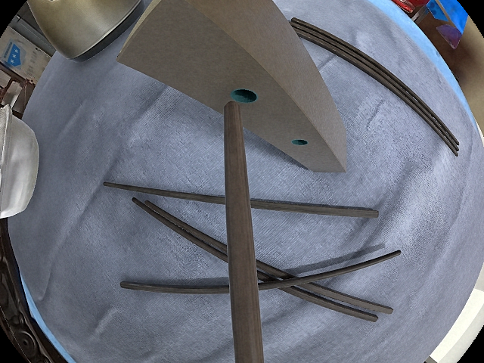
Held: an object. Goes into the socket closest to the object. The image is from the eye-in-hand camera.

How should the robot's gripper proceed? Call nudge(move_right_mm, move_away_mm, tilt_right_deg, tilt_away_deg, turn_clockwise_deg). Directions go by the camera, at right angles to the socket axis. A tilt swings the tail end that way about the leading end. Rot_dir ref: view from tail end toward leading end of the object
nudge(3.0, 0.3, -8, 21, 0)
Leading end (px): [231, 105]
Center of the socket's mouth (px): [244, 96]
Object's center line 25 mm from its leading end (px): [237, 191]
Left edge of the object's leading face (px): [223, 105]
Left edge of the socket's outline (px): [231, 94]
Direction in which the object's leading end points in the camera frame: [-0.07, -0.90, 0.44]
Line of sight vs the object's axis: 41.4°
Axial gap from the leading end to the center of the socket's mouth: 4 mm
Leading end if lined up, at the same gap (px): [242, 107]
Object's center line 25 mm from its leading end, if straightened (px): [218, 199]
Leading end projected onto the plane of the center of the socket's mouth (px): [233, 94]
